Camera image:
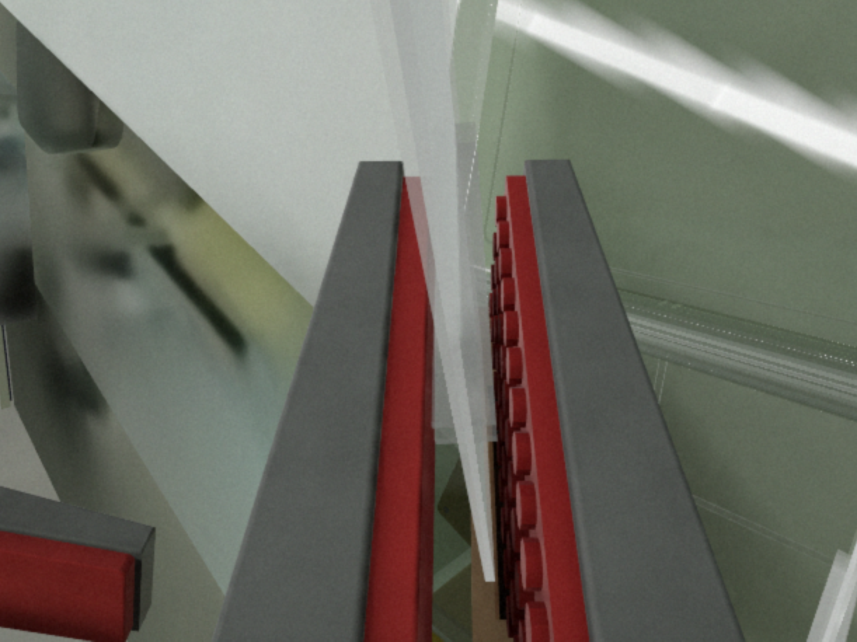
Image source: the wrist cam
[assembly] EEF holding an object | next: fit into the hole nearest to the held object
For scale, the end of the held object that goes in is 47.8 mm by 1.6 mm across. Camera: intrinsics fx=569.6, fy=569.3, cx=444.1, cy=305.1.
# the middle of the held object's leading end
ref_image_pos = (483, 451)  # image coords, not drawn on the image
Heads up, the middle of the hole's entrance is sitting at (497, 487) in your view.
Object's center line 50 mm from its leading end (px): (463, 282)
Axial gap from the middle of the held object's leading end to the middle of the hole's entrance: 12 mm
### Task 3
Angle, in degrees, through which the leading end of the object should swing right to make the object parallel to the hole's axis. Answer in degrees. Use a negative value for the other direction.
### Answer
1
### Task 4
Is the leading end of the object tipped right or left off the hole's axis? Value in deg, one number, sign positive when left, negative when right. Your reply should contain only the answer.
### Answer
1
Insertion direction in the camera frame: [0.11, 0.63, 0.77]
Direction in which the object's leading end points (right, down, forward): [0.11, 0.63, 0.77]
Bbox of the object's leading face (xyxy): [474, 350, 495, 583]
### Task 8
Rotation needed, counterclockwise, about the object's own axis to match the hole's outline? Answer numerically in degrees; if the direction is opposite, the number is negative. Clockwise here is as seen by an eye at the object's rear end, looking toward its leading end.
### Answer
-1
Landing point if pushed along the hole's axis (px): (487, 475)
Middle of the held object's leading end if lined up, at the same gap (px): (495, 463)
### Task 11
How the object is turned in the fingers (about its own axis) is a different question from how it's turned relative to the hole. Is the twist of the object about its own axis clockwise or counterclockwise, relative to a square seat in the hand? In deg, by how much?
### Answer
Counterclockwise, 1 degree
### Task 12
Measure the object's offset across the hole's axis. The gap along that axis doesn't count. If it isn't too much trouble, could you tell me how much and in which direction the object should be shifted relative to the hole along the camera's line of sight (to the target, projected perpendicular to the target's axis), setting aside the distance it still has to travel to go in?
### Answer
3 mm toward the camera
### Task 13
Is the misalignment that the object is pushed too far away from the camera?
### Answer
Yes
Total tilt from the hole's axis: 1 degree
